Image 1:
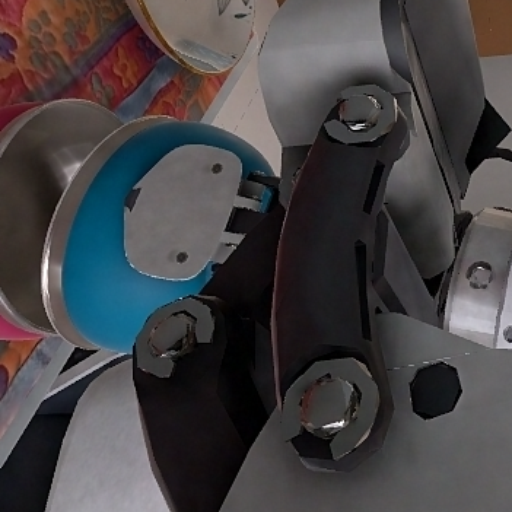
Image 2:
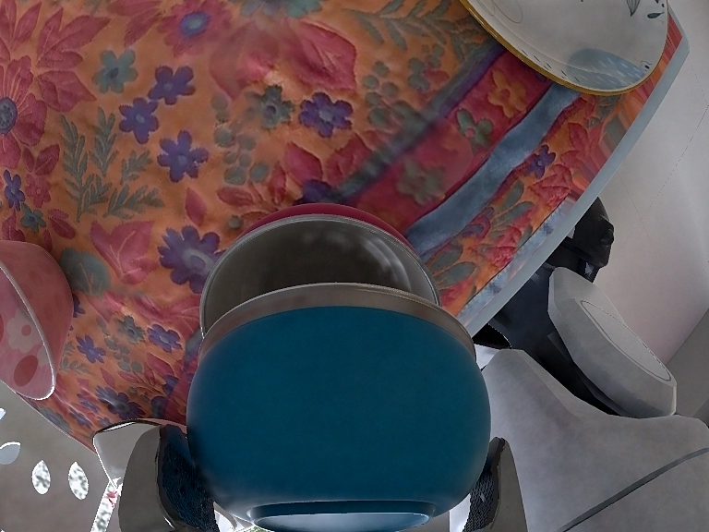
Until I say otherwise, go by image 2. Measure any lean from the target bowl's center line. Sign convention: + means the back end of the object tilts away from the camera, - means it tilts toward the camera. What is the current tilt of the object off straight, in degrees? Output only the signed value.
+14
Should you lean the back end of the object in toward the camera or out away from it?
toward
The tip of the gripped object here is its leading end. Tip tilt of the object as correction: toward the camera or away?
As correction, the tip should be tilted 14° away from the camera.
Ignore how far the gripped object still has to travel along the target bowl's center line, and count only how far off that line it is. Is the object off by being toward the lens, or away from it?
Away from the lens, 9 mm.
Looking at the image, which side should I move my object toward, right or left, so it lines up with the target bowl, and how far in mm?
Left, 8 mm
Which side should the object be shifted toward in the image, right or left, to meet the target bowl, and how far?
Left, 8 mm
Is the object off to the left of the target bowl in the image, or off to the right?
It's off to the right.
